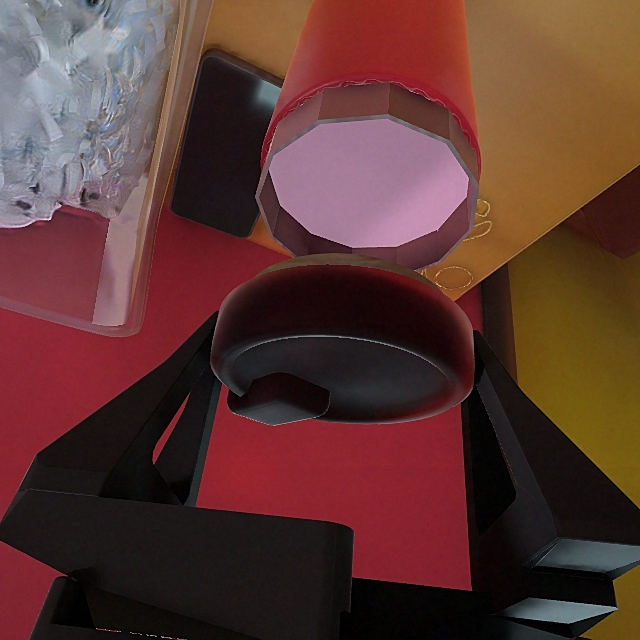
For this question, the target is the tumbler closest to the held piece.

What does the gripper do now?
Tilt the held piece's back end 4° toward the camera, pivoting on its leading end. Move the held piece 3.7 mm right and 18.0 mm toward the camera. Then guide it straight in.
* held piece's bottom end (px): (344, 315)
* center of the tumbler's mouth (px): (364, 213)
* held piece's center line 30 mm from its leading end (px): (336, 397)
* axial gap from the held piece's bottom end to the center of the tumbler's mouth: 32.1 mm
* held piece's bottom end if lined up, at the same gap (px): (358, 285)
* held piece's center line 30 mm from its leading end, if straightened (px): (336, 394)
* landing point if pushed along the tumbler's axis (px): (351, 246)
